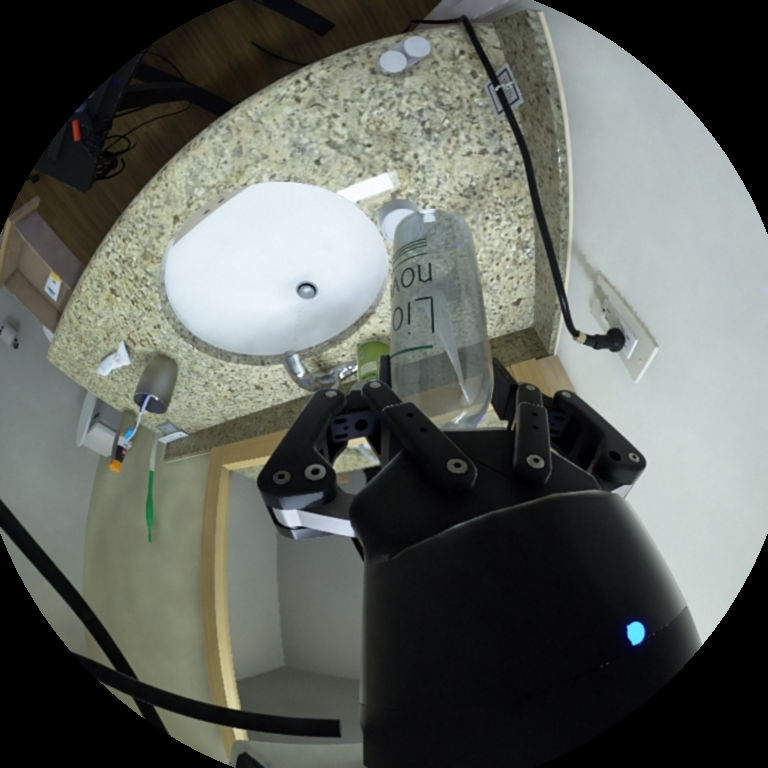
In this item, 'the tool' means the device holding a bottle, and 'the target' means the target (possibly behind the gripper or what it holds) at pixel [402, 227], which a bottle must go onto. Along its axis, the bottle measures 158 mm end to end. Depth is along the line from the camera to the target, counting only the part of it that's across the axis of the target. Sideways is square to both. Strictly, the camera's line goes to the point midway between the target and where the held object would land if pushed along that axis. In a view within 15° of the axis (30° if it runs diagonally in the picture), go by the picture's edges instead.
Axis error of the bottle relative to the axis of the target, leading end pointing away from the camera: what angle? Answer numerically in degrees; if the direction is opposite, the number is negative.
-19

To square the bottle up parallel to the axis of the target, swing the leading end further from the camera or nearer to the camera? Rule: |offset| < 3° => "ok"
Further

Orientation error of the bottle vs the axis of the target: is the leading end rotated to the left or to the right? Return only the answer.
Right

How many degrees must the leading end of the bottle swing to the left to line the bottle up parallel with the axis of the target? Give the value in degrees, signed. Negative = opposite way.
16
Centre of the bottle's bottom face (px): (432, 233)
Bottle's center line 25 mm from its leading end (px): (435, 261)
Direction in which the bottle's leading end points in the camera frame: [0.02, -0.98, 0.19]
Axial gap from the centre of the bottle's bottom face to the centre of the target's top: 21 mm
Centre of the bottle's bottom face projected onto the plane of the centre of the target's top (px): (426, 222)
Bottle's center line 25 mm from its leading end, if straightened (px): (441, 249)
